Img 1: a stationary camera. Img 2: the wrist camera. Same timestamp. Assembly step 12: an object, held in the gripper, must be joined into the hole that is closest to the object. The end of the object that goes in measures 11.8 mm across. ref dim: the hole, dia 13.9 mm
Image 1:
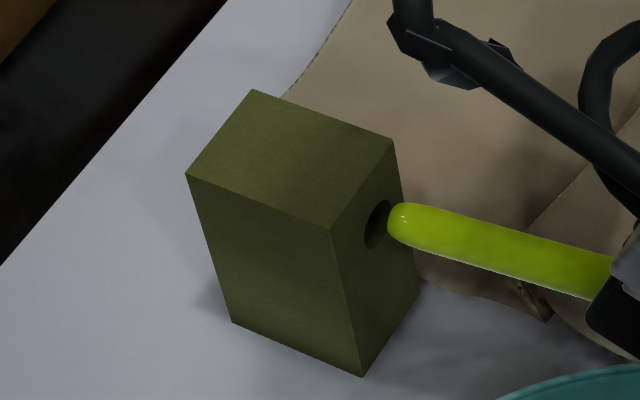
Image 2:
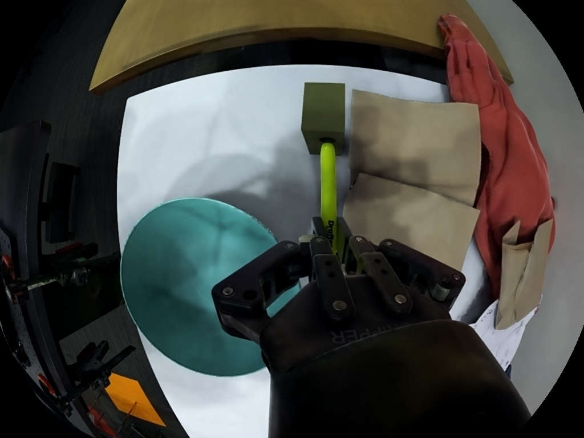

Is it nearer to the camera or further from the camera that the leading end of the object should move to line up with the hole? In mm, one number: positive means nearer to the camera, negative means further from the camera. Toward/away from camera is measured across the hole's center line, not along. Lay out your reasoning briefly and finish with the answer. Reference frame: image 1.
Image 1: leading end at [392, 218], hole at [377, 224]
Image 2: leading end at [327, 144], hole at [327, 140]
Let g be the gap along the axis, d the offset away from image 1's camera, and s the offset downward in image 1
s ≈ -2.9 mm
In image 1 it looks 3.1 mm out along the axis: 0.92 g + 0.4 d = 3.1
In image 2 it looks 0.2 mm across the axis (right is positive): 0.57 d - 0.82 s = 0.2
Solving: g = 5.0 mm, d = -3.8 mm
Answer: -3.8
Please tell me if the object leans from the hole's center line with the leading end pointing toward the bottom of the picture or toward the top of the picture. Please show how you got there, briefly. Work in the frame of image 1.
Leading end at [392, 218]
50 mm back along its center line: [570, 269]
If it were straight, that would be at [563, 283]
The difference has a component of 15.6 px toward the top of the picture
At about 3.98 px/mm, that's 15.6 / 3.98 = 3.9 mm
Its back end leans asin(3.9 / 50) = 4° that way, so its leading end points toward the bottom of the picture
Answer: down
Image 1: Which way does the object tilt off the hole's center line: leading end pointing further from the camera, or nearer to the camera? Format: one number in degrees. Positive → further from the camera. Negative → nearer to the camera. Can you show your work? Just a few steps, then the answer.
Leading end at [392, 218]
50 mm back along its center line: [570, 269]
If it were straight, that would be at [563, 283]
The difference has a component of 2.0 px further from the camera
At about 1.22 px/mm, that's 2.0 / 1.22 = 1.6 mm
Its back end leans asin(1.6 / 50) = 2° that way, so its leading end points nearer to the camera
Answer: -2
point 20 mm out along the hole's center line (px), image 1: [443, 249]
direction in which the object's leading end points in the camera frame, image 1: [-0.88, -0.25, 0.40]
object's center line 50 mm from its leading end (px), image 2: [328, 205]
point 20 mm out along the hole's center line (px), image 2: [326, 163]
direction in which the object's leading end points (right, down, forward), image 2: [0.00, -1.00, 0.00]
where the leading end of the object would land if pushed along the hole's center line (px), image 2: [327, 138]
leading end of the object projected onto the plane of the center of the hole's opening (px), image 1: [376, 212]
